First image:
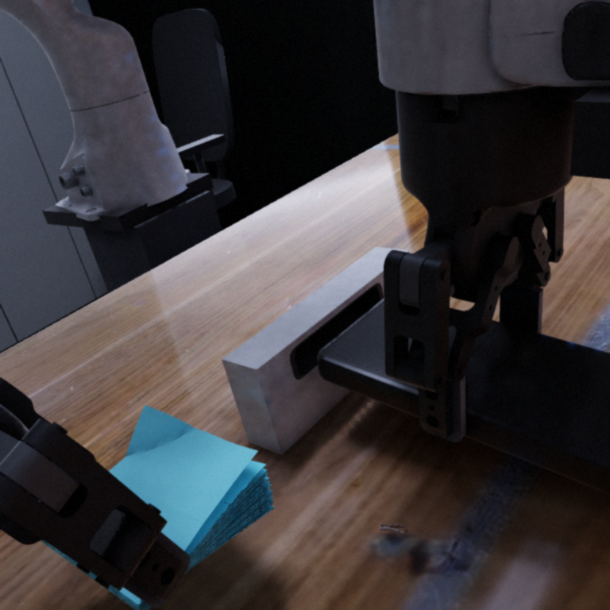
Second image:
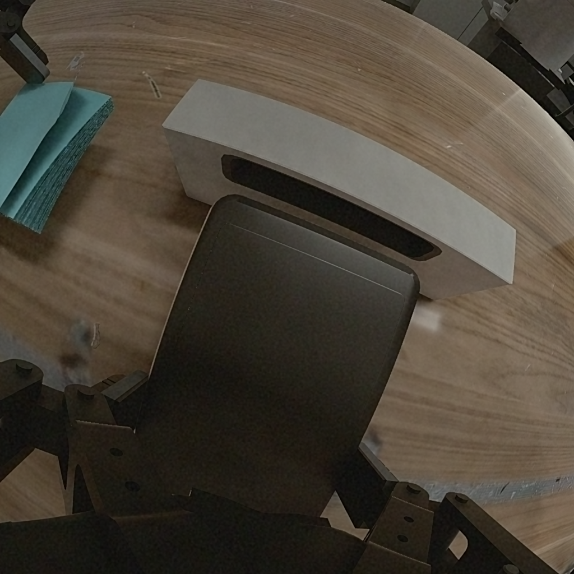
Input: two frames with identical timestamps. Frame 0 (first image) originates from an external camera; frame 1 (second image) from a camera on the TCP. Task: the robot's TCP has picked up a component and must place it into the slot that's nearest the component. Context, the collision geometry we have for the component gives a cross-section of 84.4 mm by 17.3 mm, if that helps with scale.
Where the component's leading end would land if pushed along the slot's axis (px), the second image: [334, 210]
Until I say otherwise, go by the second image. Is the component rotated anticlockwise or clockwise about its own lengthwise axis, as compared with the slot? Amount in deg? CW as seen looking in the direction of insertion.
1 degree clockwise
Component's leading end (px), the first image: [353, 331]
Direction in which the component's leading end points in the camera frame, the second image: [0.36, -0.93, 0.07]
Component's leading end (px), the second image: [326, 232]
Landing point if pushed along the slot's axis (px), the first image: [341, 328]
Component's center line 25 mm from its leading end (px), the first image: [388, 342]
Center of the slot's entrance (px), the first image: [340, 328]
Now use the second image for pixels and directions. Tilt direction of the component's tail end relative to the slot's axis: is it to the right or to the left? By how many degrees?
1 degree left
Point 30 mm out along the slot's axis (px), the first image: [380, 336]
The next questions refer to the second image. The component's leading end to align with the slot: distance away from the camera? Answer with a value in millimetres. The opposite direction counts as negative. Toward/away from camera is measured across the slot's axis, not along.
-0.3
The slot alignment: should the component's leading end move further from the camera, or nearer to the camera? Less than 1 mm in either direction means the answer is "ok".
ok
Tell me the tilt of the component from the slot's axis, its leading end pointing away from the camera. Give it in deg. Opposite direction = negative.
-8
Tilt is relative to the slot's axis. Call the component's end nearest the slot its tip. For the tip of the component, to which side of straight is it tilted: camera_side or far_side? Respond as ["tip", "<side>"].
["tip", "camera_side"]
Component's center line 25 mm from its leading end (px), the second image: [303, 294]
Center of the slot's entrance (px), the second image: [334, 209]
